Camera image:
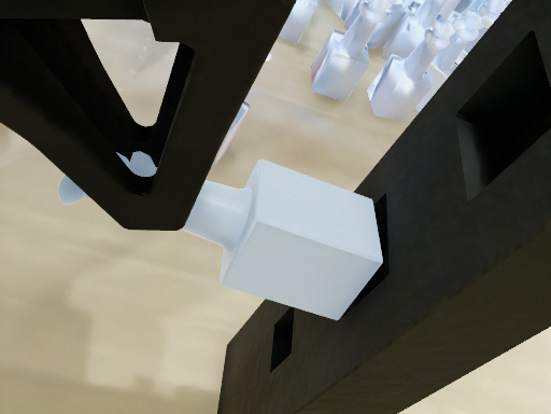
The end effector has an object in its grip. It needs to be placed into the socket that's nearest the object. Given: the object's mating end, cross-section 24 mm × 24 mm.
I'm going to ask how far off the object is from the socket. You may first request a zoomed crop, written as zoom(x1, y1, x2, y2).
zoom(150, 84, 480, 414)
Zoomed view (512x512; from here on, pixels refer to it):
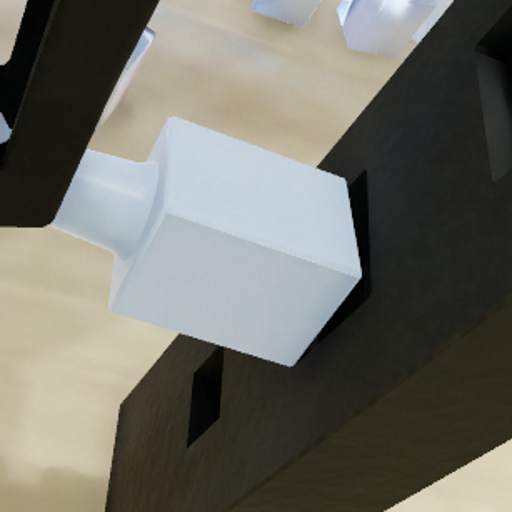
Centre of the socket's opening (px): (330, 266)
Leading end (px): (320, 272)
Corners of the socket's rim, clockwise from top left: (366, 167), (371, 295), (295, 364), (298, 243)
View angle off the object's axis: 67 degrees
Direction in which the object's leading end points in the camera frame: [0.92, 0.32, 0.24]

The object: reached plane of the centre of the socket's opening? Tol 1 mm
Yes
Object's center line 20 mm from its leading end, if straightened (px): (211, 239)
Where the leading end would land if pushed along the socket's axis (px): (325, 274)

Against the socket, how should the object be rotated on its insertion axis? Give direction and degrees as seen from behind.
Clockwise 13°

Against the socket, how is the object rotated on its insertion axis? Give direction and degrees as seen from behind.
Anticlockwise 13°

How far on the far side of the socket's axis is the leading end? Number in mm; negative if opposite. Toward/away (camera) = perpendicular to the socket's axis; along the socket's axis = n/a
1.5

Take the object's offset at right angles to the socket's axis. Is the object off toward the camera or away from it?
away

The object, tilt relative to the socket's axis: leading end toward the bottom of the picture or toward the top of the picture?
Down

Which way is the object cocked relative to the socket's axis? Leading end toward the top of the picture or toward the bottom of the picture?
Down
